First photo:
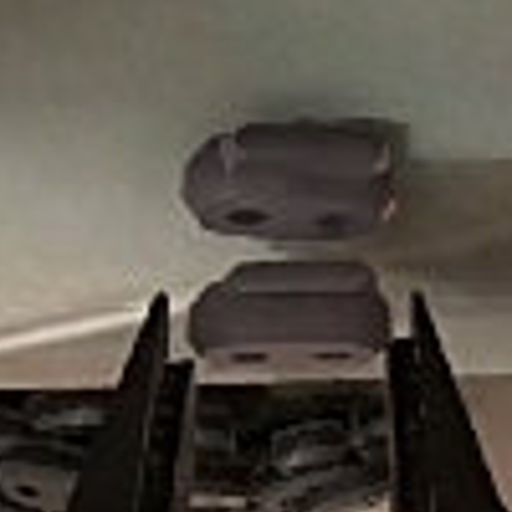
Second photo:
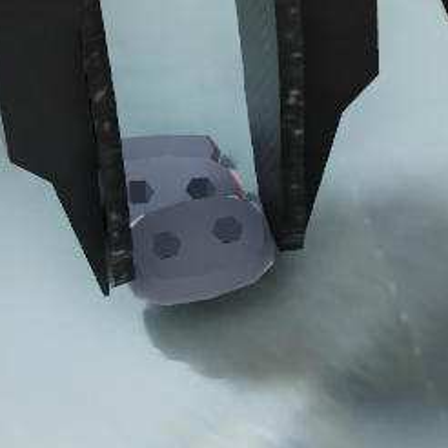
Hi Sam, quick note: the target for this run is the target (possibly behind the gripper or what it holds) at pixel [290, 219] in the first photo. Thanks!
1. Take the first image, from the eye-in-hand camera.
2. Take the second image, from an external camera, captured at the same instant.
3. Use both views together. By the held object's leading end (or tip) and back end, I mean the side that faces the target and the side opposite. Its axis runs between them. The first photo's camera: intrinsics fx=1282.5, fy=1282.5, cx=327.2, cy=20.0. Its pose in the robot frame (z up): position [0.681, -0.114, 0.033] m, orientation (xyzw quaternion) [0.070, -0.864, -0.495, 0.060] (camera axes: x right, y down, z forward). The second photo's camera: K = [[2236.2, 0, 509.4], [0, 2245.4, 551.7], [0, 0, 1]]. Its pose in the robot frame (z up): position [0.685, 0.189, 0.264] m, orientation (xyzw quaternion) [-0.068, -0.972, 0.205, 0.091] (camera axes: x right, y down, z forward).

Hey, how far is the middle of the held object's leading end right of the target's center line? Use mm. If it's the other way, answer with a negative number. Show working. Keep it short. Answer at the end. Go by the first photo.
Leading end at (289, 291), target at (290, 219)
Gap along the axis ≈ 2.8 mm
Pushed straight on, it lands at (289, 266)
Its miss has a component of 2.3 px left
Scale that way ≈ 9.38 px/mm
Offset = 2.3 / 9.38 = 0.2 mm
=> -0.2
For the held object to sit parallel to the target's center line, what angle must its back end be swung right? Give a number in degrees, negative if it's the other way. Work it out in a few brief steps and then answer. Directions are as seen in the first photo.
Leading end at (289, 291)
10 mm back along its center line: (289, 383)
If it were straight, that would be at (291, 382)
The difference has a component of 1.7 px left
At about 9.38 px/mm, that's 1.7 / 9.38 = 0.2 mm
Its back end leans asin(0.2 / 10) = 1° that way, so its leading end points right
=> 1
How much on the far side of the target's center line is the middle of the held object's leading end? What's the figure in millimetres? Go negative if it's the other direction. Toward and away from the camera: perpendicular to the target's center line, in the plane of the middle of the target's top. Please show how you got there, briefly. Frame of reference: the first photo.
The first photo: leading end at (289, 291), target at (290, 219)
The second photo: leading end at (195, 262), target at (169, 190)
Let g be the gap along the axis, d the offset away from the first photo's camera, and s the offset to the right in the first photo
s ≈ -0.2 mm
In the first photo it looks 7.9 mm out along the axis: 0.93 g + 0.37 d = 7.9
In the second photo it looks -10.0 mm out along the axis: 0.55 g - 0.8 d + 0.24 s = -10.0
Solving: g = 2.8 mm, d = 14.4 mm
=> 14.4
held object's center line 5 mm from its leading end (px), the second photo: (196, 245)
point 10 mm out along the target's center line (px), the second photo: (170, 150)
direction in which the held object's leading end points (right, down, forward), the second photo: [-0.15, 0.37, 0.92]
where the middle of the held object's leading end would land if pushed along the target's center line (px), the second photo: (195, 273)
